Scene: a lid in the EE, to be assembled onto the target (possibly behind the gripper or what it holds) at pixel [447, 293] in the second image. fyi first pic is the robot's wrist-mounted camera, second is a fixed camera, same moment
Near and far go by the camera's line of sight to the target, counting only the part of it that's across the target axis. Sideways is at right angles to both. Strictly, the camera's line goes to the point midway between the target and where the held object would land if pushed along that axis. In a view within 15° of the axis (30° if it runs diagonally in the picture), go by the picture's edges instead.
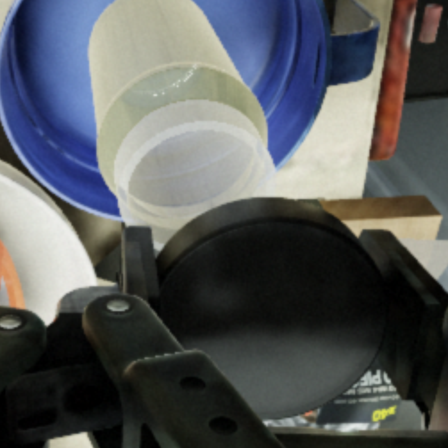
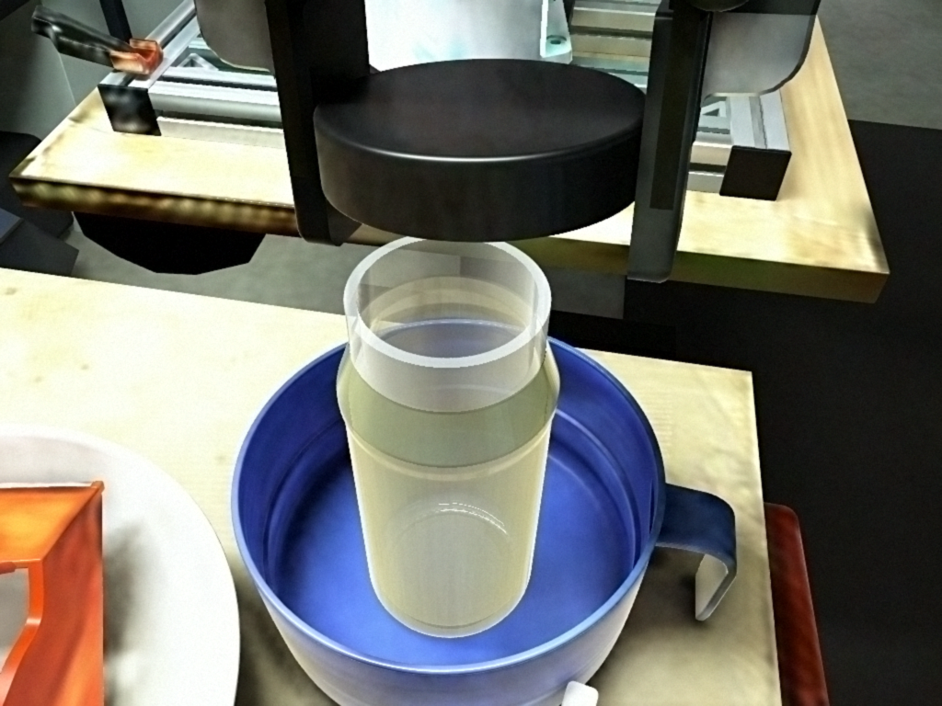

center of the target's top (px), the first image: (196, 192)
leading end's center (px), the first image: (257, 300)
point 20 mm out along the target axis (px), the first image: (211, 238)
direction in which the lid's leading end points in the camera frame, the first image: [0.05, -0.41, 0.91]
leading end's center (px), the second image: (483, 172)
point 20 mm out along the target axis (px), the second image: (446, 207)
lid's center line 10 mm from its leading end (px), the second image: (482, 108)
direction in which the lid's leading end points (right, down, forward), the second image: [0.02, 0.83, 0.56]
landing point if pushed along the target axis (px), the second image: (478, 327)
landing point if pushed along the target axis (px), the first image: (226, 216)

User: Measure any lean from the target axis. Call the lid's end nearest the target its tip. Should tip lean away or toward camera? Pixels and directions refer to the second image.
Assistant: away

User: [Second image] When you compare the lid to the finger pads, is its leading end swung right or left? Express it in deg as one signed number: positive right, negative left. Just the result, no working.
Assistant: 0

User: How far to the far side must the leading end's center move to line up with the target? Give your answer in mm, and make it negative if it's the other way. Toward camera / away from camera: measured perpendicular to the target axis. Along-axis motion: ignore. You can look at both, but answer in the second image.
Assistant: 9.6

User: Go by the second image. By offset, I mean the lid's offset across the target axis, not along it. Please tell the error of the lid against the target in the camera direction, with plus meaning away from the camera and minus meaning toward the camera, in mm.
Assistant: -9.6 mm

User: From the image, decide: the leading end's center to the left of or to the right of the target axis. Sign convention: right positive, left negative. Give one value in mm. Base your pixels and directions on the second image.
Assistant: 6.0

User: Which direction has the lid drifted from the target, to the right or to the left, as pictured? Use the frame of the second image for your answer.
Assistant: It has drifted to the right.

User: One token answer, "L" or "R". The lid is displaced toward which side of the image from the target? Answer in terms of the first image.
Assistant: R

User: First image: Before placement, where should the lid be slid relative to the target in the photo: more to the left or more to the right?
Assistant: It should be slid more to the left.
